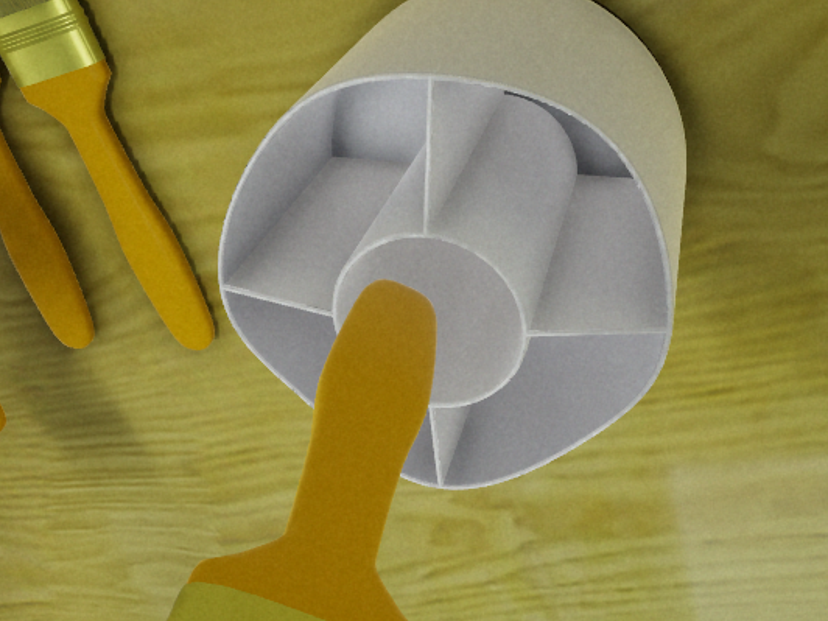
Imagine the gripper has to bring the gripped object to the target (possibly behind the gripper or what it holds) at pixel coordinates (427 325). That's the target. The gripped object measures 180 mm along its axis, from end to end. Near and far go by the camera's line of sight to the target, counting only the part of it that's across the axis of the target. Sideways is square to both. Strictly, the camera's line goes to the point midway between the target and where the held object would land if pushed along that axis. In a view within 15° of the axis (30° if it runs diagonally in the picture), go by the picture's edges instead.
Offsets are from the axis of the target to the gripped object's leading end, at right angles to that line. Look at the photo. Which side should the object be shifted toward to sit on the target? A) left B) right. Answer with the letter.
B
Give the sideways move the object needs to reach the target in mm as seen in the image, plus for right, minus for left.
+9.1 mm
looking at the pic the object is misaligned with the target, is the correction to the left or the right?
to the right
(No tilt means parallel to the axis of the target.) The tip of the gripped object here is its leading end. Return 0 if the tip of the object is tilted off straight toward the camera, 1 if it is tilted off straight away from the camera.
1
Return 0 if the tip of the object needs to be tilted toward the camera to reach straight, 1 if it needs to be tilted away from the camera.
0
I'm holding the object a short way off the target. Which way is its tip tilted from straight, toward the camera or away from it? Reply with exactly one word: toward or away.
away
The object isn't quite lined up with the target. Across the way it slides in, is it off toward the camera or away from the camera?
toward
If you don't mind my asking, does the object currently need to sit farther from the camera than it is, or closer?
farther
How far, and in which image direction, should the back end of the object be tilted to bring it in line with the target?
5° to the left
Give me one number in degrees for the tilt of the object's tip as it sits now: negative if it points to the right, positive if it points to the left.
+5°
